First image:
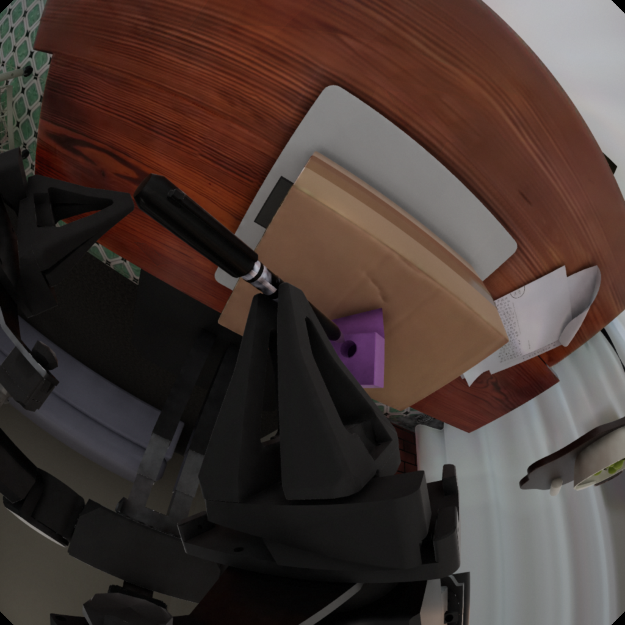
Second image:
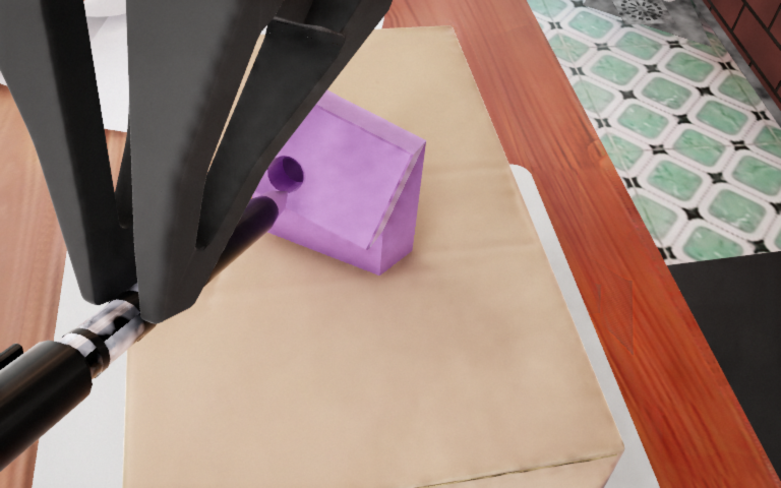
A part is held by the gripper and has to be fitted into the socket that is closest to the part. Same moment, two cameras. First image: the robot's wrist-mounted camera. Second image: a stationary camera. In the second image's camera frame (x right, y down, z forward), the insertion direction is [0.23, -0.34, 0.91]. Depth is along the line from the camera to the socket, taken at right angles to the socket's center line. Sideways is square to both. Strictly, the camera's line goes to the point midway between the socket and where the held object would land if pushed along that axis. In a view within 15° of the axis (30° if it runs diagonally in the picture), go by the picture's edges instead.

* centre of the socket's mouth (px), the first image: [348, 348]
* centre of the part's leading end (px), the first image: [344, 342]
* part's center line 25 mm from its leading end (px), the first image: [326, 328]
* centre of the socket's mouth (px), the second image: [285, 174]
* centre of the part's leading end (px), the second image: [287, 191]
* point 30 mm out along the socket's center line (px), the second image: [240, 205]
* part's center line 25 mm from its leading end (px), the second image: [247, 223]
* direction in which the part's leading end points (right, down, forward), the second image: [0.28, -0.39, 0.88]
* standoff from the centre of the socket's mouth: 0 mm
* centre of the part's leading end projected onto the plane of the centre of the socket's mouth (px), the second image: [288, 191]
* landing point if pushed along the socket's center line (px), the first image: [344, 342]
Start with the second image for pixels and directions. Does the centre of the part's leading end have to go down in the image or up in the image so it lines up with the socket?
up
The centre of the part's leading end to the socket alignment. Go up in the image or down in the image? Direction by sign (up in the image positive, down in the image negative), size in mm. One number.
5
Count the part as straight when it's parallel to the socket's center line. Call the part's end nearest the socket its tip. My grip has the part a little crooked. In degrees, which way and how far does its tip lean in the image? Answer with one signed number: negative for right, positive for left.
-3°
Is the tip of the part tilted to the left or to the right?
The tip is tilted to the right.
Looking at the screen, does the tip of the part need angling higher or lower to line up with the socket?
Lower
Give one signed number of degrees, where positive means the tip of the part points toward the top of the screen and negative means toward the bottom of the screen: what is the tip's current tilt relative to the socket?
3
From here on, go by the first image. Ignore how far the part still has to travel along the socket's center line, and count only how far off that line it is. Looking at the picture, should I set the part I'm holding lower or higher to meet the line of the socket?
lower
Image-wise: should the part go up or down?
Down
